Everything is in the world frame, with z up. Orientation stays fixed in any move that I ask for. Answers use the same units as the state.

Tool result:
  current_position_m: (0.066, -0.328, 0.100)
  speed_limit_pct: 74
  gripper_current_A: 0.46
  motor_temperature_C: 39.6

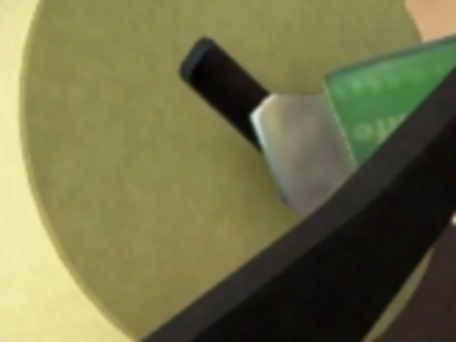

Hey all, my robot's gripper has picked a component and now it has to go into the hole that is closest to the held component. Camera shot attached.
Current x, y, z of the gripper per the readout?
(0.066, -0.328, 0.100)

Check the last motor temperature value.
39.6 C

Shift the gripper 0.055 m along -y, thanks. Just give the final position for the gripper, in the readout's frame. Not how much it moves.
(0.066, -0.383, 0.100)
